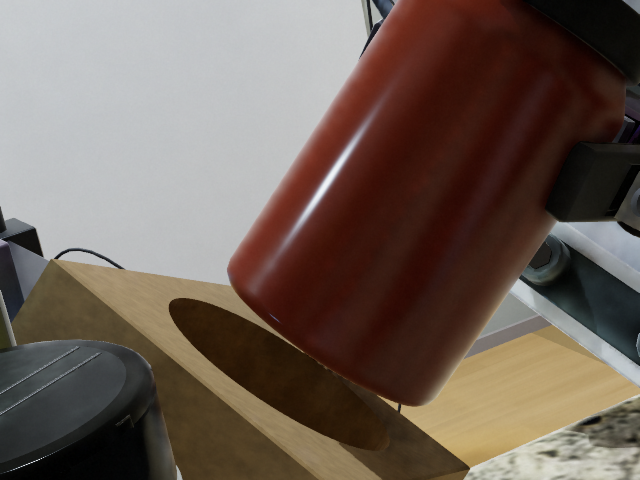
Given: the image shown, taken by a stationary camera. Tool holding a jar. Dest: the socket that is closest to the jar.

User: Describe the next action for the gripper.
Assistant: Move the jar 5.7 mm to the left and 15.4 mm toward the viewer. Then slide it straight in.
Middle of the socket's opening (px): [280, 371]
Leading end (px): [324, 339]
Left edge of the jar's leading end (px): [227, 274]
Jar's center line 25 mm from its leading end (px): [372, 268]
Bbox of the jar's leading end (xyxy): [225, 273, 423, 410]
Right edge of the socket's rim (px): [389, 443]
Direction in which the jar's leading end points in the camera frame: [-0.55, 0.83, 0.13]
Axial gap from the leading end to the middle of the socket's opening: 11.4 mm
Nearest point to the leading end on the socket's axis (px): [302, 337]
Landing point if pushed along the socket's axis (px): [303, 371]
